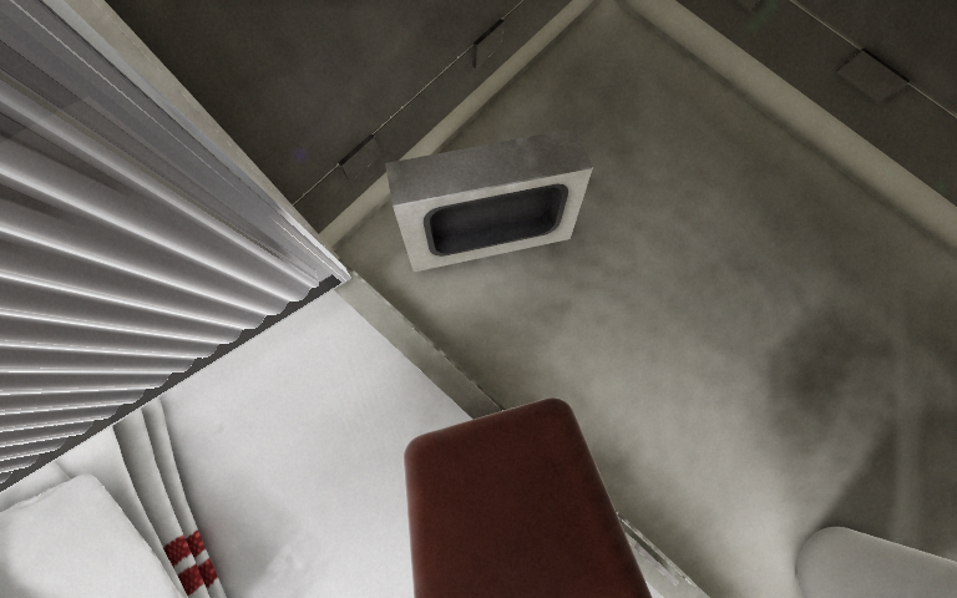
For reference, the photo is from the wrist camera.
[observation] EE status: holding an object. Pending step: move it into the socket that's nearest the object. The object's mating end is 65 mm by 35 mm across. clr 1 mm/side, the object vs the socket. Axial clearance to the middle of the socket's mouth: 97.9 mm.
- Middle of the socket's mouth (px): [496, 222]
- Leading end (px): [488, 429]
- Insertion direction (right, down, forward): [-0.23, -0.86, 0.45]
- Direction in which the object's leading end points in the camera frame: [-0.21, -0.69, 0.69]
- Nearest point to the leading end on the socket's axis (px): [558, 411]
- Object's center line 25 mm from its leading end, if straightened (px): [505, 497]
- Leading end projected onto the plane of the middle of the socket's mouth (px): [441, 235]

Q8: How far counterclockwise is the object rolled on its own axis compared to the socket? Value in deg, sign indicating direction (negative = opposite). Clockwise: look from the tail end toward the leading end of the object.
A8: 6

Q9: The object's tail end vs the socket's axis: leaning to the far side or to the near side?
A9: Near side

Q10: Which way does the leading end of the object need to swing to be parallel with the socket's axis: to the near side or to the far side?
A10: Near side

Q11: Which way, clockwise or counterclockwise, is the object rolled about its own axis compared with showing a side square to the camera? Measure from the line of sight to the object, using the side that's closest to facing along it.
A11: Counterclockwise
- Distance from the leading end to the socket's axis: 29 mm
